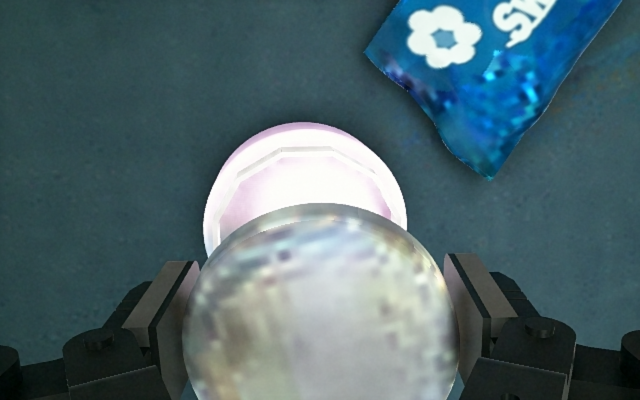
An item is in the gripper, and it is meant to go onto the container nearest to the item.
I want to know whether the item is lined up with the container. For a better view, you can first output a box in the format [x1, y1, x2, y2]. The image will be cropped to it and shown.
[110, 20, 490, 400]
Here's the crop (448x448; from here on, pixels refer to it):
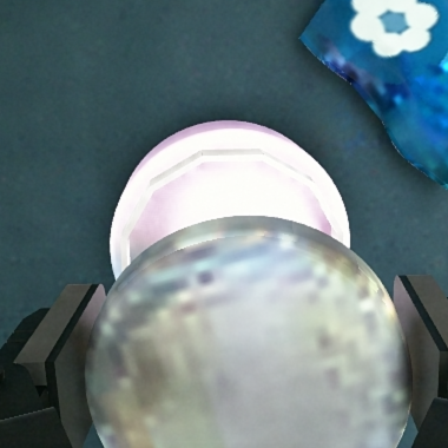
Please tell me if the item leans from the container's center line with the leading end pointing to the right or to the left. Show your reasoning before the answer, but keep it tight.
Leading end at (248, 364)
10 mm back along its center line: (248, 391)
If it were straight, that would be at (254, 389)
The difference has a component of 5.5 px to the left
At about 5.58 px/mm, that's 5.5 / 5.58 = 1.0 mm
Its back end leans asin(1.0 / 10) = 6° that way, so its leading end points to the right
Final answer: Right
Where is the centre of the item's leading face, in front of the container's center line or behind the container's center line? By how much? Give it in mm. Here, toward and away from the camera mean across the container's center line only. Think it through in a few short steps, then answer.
Leading end at (248, 364), container at (233, 265)
Gap along the axis ≈ 36.5 mm
Pushed straight on, it lands at (234, 294)
Its miss has a component of 29.3 px away from the viewer
Scale that way ≈ 3.94 px/mm
Offset = 29.3 / 3.94 = 7.4 mm
Final answer: Behind, 7.4 mm
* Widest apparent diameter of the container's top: 226 px
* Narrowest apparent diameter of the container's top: 211 px
